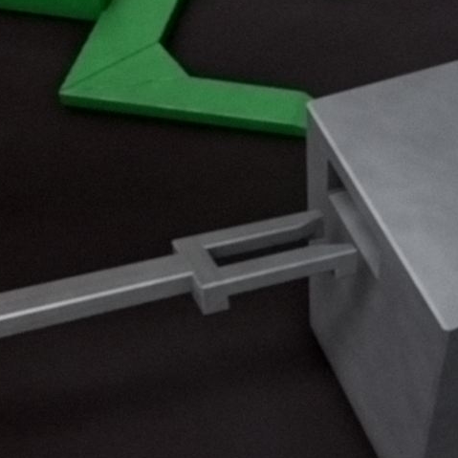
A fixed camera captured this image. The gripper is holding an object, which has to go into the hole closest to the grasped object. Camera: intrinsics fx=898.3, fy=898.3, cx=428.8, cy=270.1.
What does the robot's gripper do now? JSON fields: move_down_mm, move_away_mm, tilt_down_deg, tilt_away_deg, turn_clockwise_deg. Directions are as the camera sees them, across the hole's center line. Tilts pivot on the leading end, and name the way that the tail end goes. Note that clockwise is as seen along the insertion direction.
{"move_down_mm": -2.4, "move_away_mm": 0.2, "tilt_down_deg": 5, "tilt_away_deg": 4, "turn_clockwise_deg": 22}
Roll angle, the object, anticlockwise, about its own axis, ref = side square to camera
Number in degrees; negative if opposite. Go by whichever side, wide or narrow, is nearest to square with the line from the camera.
-30.7
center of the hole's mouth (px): (352, 218)
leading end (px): (338, 240)
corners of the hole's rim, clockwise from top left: (327, 156), (380, 245), (377, 280), (327, 193)
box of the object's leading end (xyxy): [318, 207, 358, 274]
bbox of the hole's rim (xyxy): [327, 156, 380, 280]
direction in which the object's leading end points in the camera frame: [0.88, -0.23, 0.42]
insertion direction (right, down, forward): [0.88, -0.32, 0.35]
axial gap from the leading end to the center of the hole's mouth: 3 mm
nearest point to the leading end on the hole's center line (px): (332, 224)
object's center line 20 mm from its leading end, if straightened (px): (203, 285)
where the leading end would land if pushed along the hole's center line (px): (358, 233)
